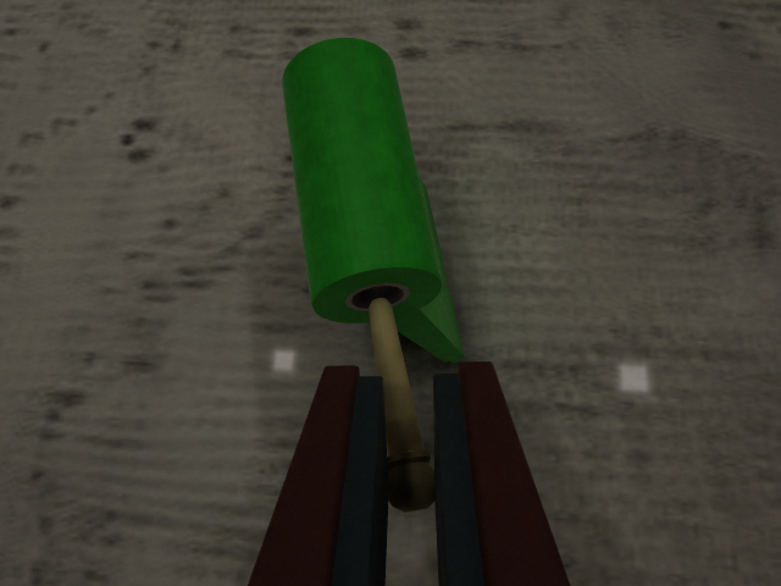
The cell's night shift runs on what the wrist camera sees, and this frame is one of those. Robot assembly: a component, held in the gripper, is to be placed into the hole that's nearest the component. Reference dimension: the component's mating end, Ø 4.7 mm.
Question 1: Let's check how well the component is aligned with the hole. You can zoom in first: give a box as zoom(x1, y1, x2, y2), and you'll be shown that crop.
zoom(260, 180, 530, 450)
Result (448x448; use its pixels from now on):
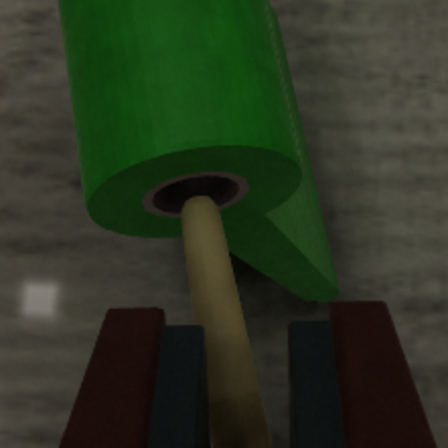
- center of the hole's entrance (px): (195,195)
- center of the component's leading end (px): (197,201)
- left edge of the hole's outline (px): (151,203)
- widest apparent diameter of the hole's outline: 87 px
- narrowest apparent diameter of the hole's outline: 35 px
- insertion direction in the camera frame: [-0.17, -0.90, 0.40]
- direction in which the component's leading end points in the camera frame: [-0.17, -0.90, 0.40]
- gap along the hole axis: 0.17 cm
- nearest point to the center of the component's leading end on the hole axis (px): (198,212)
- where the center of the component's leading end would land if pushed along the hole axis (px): (194,184)
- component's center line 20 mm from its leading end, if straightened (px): (237,421)

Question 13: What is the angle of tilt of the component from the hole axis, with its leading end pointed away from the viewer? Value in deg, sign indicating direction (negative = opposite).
0

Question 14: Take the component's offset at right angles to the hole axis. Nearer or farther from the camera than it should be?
nearer
